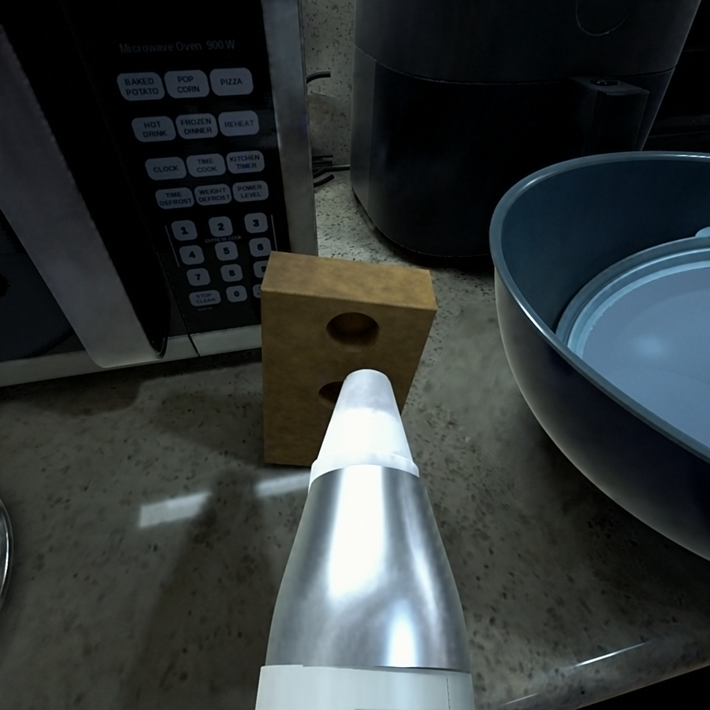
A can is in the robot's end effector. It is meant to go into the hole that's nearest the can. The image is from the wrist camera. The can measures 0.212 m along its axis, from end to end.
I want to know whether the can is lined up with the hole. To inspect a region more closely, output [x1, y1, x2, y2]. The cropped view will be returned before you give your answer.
[130, 220, 540, 630]
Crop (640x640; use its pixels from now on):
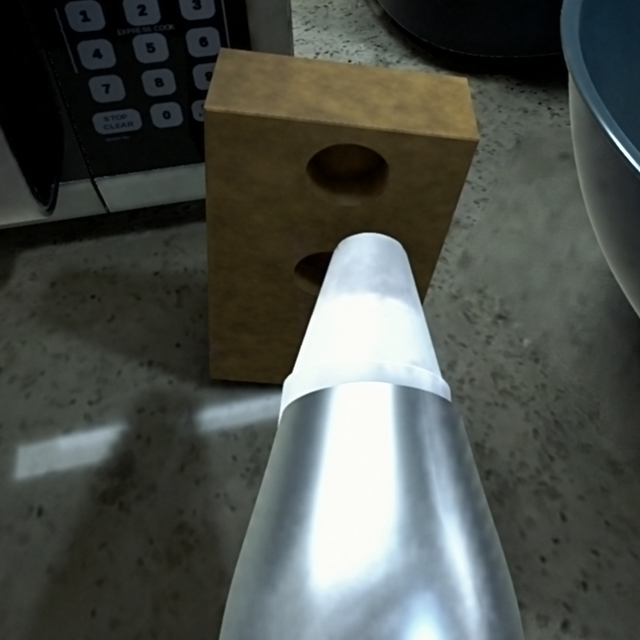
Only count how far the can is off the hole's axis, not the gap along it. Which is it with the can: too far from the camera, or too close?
Too far from the camera, 3.6 mm.
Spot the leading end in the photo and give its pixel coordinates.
x=370, y=247
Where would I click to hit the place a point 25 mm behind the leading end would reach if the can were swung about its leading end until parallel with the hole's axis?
x=371, y=329
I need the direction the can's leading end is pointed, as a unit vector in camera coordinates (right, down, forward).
[0.03, -0.78, 0.63]
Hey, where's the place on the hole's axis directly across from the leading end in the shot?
x=347, y=238
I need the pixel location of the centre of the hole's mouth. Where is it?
x=347, y=175
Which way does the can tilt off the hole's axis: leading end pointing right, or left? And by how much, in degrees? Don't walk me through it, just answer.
1 deg right
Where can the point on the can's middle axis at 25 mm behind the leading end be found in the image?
x=368, y=336
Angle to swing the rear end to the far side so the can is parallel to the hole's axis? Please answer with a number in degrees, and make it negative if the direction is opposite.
-7
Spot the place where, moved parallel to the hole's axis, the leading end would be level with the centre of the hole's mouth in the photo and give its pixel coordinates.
x=369, y=185
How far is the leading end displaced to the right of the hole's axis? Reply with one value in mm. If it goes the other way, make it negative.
5.8
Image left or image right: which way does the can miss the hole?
Image right
